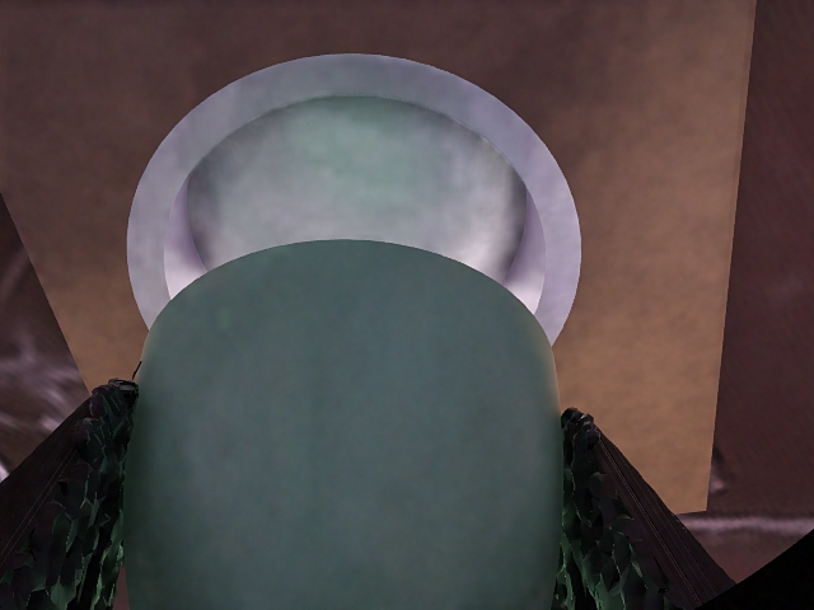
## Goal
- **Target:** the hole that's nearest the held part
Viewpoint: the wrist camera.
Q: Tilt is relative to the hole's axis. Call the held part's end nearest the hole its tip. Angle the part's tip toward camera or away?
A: away
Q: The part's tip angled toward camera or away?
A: toward
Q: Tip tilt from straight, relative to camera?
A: 11.1° toward the camera.
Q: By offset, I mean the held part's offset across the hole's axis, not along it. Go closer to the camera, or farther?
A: Closer.
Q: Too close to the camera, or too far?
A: Too far.
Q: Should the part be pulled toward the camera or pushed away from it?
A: pulled
